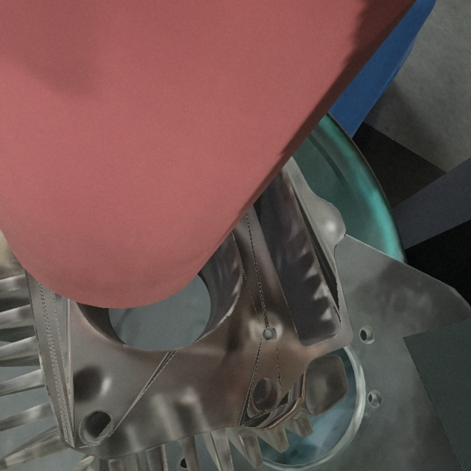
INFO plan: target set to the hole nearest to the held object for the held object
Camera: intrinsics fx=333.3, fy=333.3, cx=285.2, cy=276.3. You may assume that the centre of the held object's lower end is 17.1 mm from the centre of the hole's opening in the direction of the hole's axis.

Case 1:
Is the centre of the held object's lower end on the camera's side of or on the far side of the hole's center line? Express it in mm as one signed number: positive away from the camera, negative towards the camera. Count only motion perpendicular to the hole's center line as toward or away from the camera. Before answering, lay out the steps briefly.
Bottom at [121, 219], hole at [163, 270]
Gap along the axis ≈ 17.1 mm
Pushed straight in, it lands at [127, 241]
Its miss has a component of 31.4 px away from the camera
Scale that way ≈ 3.19 px/mm
Offset = 31.4 / 3.19 = 9.8 mm
Final answer: 9.8
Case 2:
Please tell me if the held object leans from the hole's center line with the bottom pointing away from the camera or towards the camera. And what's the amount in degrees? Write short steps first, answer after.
If it were straight, the held object would be seen about 23° from end-on
It's seen about 28° from end-on
Its top leans 28 - 23 = 5° away from the camera, so its bottom points towards the camera
Final answer: 5 deg towards
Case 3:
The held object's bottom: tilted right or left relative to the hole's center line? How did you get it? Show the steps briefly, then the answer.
Bottom at [121, 219]
50 mm back along its center line: [149, 40]
If it were straight, that would be at [75, 53]
The difference has a component of 76.8 px right
At about 9.06 px/mm, that's 76.8 / 9.06 = 8.5 mm
Its top leans asin(8.5 / 50) = 10° that way, so its bottom points left
Final answer: Left
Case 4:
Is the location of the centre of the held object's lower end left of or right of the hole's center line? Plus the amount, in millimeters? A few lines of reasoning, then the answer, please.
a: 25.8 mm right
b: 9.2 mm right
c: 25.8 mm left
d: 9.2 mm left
Bottom at [121, 219], hole at [163, 270]
Gap along the axis ≈ 17.1 mm
Pushed straight in, it lands at [127, 241]
Its miss has a component of 32.8 px left
Scale that way ≈ 3.58 px/mm
Offset = 32.8 / 3.58 = 9.2 mm
Final answer: d
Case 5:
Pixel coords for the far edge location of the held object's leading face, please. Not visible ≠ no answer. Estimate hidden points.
[110, 142]
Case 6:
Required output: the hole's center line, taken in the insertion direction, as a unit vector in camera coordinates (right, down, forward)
[-0.34, 0.23, 0.91]
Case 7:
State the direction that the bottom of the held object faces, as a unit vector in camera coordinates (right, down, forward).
[-0.48, 0.33, 0.81]
